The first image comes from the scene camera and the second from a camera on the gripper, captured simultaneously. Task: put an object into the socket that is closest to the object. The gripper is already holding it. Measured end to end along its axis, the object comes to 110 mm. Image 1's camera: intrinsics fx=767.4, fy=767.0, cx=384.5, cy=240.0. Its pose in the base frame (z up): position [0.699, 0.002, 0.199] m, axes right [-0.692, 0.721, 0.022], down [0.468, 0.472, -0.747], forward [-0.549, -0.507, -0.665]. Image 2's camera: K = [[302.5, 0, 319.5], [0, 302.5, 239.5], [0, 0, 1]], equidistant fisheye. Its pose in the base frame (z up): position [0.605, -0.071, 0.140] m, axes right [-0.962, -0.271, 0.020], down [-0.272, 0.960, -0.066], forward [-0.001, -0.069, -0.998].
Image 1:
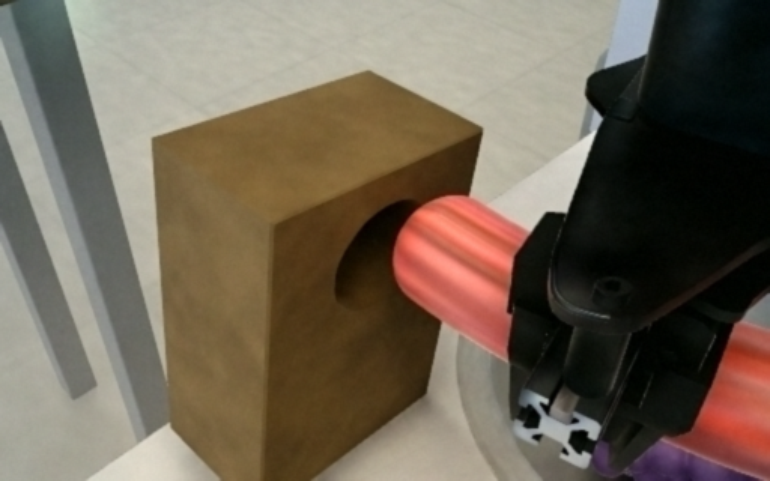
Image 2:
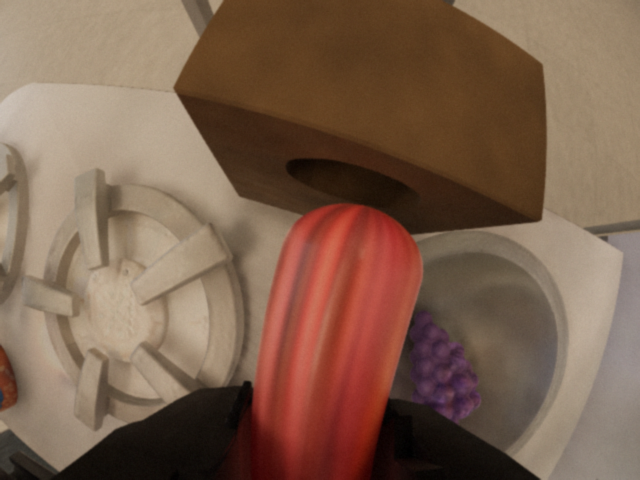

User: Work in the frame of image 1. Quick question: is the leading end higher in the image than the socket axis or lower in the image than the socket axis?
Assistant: higher
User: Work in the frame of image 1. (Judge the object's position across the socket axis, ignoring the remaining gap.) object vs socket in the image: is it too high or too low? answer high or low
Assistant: high
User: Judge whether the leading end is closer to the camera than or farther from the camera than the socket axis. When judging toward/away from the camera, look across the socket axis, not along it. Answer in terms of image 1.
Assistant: closer
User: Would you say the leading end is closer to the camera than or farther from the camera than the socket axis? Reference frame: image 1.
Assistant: closer
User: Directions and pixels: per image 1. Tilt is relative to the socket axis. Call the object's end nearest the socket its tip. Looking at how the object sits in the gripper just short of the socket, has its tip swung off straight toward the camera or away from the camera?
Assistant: Its tip has swung 8.9° toward the camera.
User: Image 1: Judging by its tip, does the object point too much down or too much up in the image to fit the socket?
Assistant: down
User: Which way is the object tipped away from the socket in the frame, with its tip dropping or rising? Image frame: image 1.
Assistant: dropping
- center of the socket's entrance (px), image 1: [381, 255]
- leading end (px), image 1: [402, 236]
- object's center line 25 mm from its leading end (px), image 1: [504, 280]
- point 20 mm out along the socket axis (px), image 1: [446, 298]
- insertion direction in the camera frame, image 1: [-0.72, -0.47, 0.51]
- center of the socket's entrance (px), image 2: [352, 186]
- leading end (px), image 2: [348, 204]
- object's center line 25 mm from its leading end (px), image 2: [341, 339]
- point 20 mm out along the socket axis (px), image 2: [327, 274]
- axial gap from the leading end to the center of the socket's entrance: 6.3 mm
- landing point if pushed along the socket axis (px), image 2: [357, 173]
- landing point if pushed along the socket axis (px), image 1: [381, 223]
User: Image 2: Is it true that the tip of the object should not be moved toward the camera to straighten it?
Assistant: Yes
